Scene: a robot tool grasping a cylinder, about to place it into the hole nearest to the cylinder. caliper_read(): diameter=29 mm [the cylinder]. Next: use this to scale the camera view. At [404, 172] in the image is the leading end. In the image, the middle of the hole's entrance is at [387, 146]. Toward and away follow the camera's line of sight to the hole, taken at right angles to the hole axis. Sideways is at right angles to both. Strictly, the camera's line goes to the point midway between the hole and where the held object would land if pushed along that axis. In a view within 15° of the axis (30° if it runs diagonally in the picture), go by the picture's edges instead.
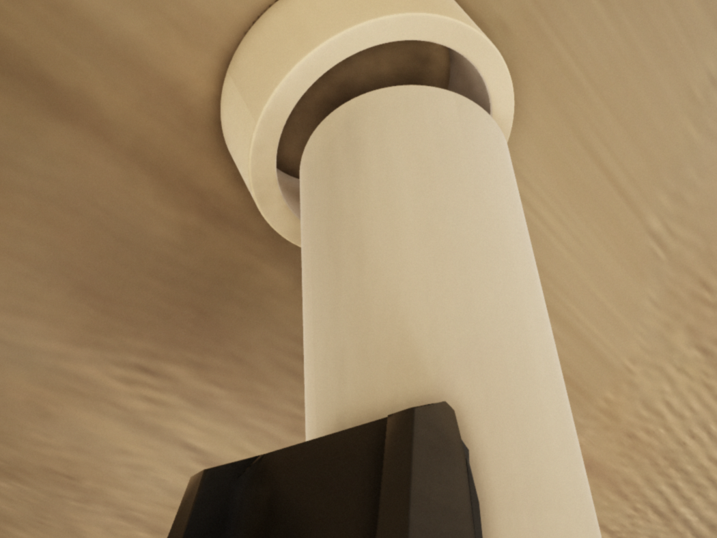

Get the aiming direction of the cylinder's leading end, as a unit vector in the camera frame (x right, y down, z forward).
[-0.07, -0.72, 0.69]
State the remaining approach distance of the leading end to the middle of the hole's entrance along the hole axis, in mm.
6.5 mm
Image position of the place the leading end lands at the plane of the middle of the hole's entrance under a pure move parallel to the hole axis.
[387, 146]
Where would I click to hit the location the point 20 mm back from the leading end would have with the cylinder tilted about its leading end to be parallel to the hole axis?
[466, 262]
